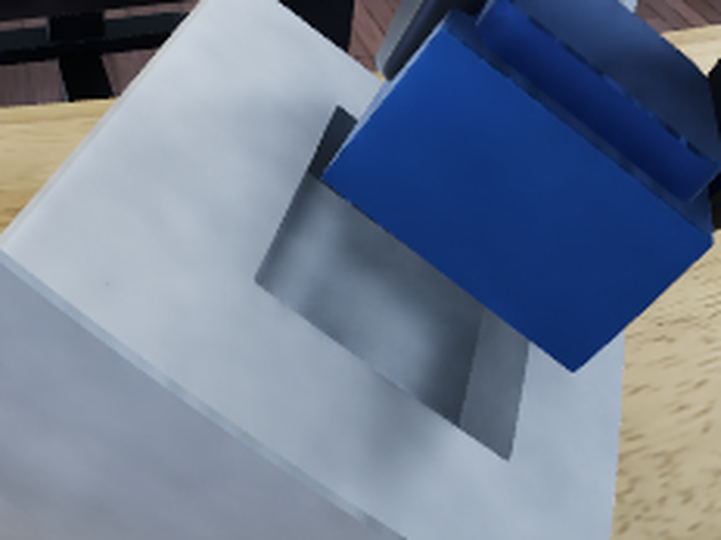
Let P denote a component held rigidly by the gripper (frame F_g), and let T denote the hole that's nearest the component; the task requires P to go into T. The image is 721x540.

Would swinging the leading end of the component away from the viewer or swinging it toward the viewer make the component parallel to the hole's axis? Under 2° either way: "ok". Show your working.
If it were straight, the component would be seen about 60° from end-on
It's seen about 64° from end-on
Its tail end leans 64 - 60 = 4° away from the viewer, so its leading end points toward the viewer
Answer: Away
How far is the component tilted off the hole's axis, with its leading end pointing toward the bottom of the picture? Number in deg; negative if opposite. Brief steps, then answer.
Leading end at (476, 204)
20 mm back along its center line: (596, 68)
If it were straight, that would be at (605, 83)
The difference has a component of 16.9 px toward the top of the picture
At about 9.91 px/mm, that's 16.9 / 9.91 = 1.7 mm
Its tail end leans asin(1.7 / 20) = 5° that way, so its leading end points toward the bottom of the picture
Answer: 5
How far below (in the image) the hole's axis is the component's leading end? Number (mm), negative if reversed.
-1.4
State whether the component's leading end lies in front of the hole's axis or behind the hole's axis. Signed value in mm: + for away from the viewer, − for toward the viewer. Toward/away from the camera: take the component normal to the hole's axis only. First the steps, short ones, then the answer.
Leading end at (476, 204), hole at (419, 271)
Gap along the axis ≈ 7.5 mm
Pushed straight in, it lands at (432, 243)
Its miss has a component of 28.1 px away from the viewer
Scale that way ≈ 5.2 px/mm
Offset = 28.1 / 5.2 = 5.4 mm
Answer: 5.4
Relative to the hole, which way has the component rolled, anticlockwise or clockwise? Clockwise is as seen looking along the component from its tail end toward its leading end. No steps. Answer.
Clockwise
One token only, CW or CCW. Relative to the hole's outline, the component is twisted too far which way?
CW
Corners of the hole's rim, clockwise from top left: (337, 104), (541, 260), (509, 463), (252, 280)
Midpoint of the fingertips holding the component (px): (523, 170)
